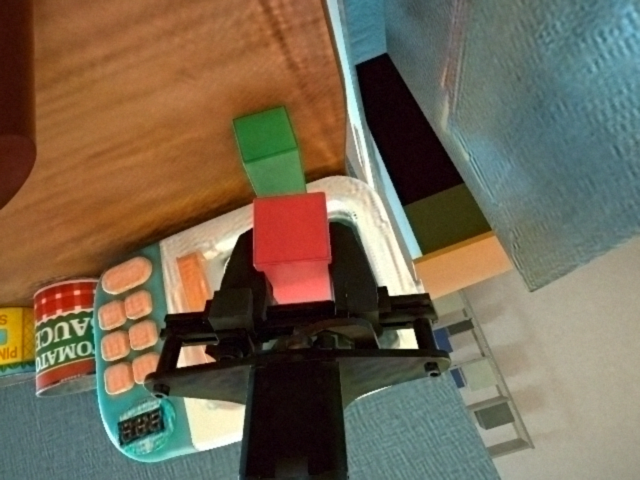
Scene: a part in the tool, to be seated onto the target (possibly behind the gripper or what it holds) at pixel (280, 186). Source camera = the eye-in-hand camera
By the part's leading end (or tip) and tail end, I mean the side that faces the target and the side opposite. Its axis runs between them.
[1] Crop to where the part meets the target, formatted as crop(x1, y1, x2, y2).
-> crop(120, 10, 470, 360)
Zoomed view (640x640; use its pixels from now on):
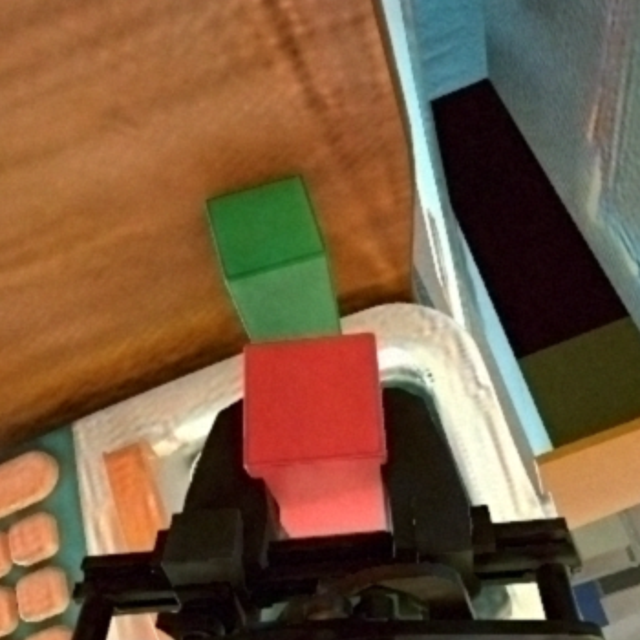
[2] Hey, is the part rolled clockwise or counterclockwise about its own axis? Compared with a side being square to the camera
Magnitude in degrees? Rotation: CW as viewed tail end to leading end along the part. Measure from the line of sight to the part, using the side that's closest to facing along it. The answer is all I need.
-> 5° counterclockwise
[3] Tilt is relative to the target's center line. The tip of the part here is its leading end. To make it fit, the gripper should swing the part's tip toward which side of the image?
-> Left
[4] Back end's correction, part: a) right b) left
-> a
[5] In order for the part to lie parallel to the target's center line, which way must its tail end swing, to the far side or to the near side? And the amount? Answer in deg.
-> 2° to the far side
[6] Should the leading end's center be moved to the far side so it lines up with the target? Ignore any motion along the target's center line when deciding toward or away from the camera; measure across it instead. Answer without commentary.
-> yes
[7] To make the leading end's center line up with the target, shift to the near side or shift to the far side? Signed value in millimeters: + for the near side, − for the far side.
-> -25
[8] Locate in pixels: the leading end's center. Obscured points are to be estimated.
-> [324, 394]
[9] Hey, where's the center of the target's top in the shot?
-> [293, 321]
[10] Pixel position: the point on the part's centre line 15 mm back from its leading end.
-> [327, 447]
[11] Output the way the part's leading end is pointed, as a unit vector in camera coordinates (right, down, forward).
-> [-0.07, -0.91, 0.40]
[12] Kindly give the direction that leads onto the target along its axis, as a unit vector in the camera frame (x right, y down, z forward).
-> [-0.28, -0.89, 0.37]
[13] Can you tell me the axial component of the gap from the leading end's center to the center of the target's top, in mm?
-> 39
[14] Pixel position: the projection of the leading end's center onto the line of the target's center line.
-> [325, 431]
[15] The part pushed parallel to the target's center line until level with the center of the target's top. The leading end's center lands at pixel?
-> [288, 274]
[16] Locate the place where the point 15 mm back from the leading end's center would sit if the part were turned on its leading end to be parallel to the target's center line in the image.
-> [339, 446]
